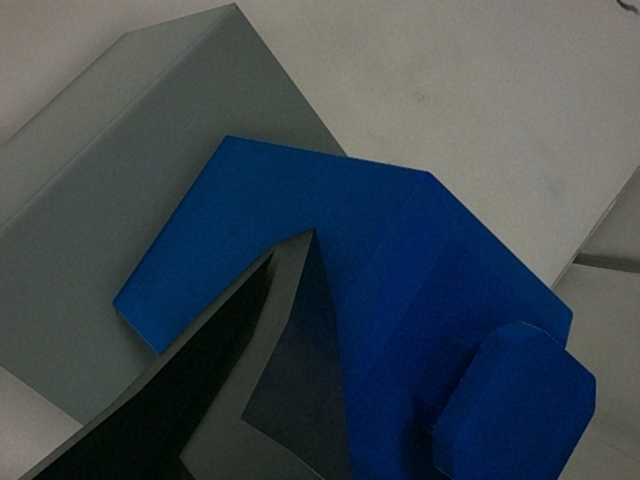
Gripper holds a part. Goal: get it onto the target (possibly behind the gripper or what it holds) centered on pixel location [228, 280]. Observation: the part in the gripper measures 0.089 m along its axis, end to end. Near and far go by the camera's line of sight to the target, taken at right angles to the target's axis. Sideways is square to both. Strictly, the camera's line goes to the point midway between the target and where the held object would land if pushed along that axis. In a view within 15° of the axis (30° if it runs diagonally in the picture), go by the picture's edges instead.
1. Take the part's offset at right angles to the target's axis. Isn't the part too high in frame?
Yes

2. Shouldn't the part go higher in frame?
No

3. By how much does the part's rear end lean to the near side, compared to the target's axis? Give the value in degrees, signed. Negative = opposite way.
1

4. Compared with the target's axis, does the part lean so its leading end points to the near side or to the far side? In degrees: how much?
far side, 1 deg

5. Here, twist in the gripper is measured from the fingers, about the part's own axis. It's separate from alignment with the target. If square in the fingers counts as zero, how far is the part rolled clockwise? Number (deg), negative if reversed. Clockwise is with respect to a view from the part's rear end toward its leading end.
-10

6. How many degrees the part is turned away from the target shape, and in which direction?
11° counterclockwise

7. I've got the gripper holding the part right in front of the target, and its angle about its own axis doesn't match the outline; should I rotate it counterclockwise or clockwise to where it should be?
Rotate it 11° clockwise.

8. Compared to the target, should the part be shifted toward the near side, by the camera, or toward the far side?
Toward the near side, 1.1 mm.

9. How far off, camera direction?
1.1 mm too far from the camera.
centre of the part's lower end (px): x=243, y=266
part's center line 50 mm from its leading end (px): x=362, y=333
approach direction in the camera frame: [-0.55, -0.16, 0.82]
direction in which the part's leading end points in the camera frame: [-0.52, -0.20, 0.83]
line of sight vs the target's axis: 29 deg
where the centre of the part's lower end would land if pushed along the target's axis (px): x=240, y=265
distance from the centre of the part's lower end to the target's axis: 4.6 mm
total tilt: 3 deg
